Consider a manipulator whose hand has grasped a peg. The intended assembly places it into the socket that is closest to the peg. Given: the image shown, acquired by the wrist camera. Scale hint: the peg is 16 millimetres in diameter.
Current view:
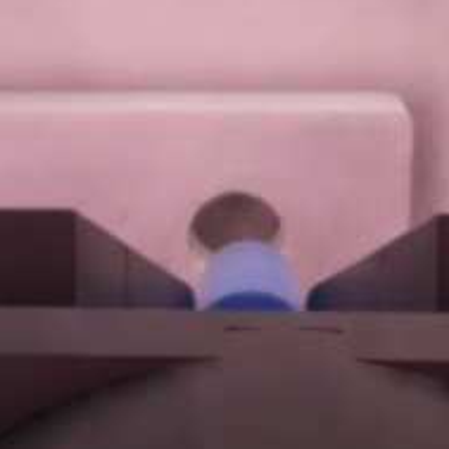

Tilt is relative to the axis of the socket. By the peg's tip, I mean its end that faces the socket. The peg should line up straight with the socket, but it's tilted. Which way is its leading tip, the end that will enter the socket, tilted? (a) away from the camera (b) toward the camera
a

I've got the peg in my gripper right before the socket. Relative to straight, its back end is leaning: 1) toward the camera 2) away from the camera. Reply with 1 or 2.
1

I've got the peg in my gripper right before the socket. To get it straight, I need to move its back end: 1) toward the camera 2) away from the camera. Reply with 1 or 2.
2

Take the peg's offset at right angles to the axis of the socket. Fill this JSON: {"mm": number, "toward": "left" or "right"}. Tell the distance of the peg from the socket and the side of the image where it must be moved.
{"mm": 1.7, "toward": "left"}

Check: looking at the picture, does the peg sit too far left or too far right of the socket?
Too far right

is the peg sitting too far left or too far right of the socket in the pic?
too far right

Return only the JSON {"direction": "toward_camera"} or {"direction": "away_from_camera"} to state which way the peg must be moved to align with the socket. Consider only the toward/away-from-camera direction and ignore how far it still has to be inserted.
{"direction": "toward_camera"}

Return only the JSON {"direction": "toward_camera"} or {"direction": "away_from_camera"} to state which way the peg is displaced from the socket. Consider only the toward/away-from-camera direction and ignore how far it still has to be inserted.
{"direction": "away_from_camera"}
